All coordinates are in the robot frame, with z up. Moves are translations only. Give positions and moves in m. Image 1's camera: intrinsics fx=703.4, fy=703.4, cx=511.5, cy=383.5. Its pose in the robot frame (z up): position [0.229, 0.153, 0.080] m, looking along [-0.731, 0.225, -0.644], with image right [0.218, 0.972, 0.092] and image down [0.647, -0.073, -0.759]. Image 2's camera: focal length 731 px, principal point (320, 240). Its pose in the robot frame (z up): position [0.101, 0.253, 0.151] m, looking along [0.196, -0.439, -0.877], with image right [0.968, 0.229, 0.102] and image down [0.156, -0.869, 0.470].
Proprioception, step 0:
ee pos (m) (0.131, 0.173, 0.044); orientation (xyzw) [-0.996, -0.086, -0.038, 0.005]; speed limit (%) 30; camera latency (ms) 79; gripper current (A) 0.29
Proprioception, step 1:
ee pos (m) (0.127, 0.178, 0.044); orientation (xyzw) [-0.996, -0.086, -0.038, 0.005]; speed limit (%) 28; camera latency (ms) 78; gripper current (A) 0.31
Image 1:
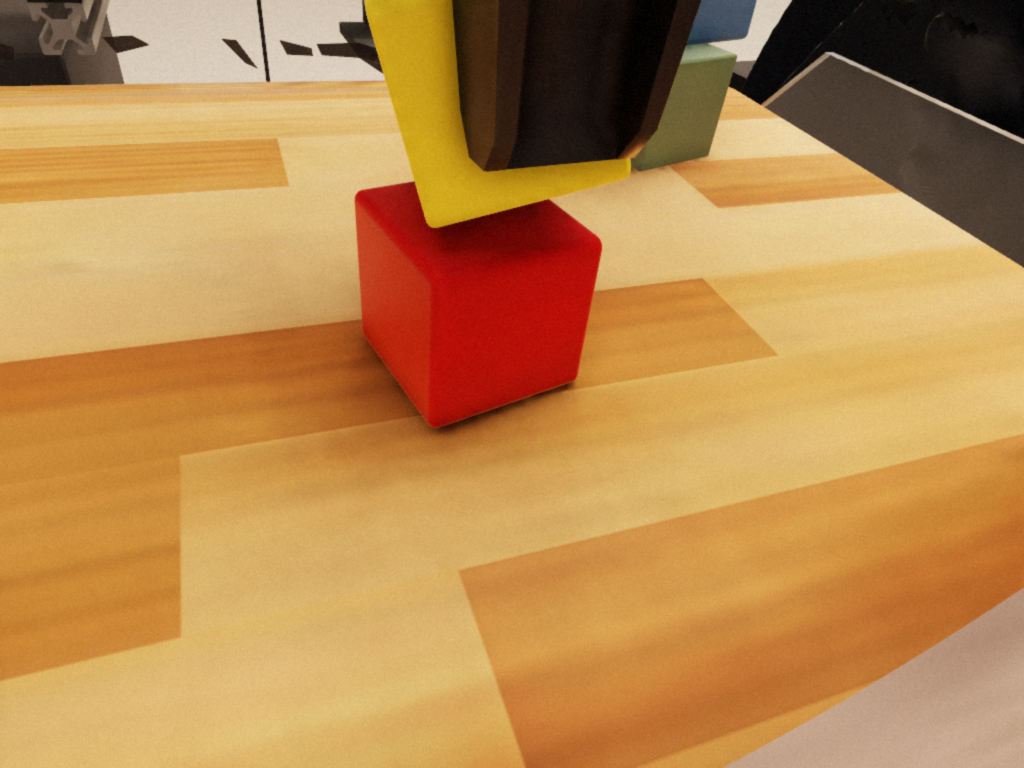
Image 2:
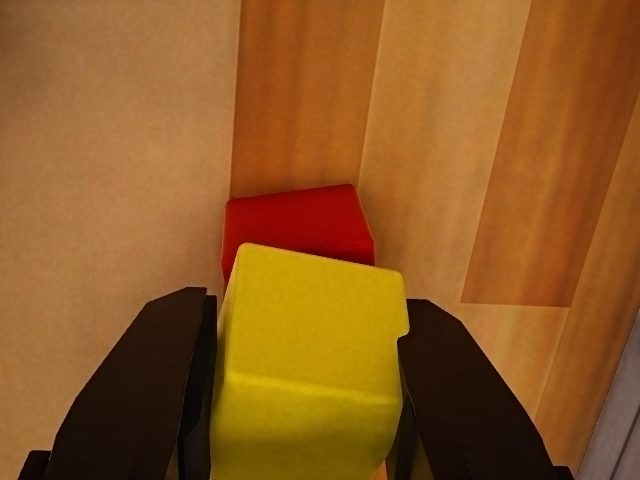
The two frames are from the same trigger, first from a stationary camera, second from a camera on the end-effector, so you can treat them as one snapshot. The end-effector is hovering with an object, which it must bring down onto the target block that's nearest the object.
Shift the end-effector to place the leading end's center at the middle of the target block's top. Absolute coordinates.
(0.130, 0.172, 0.037)
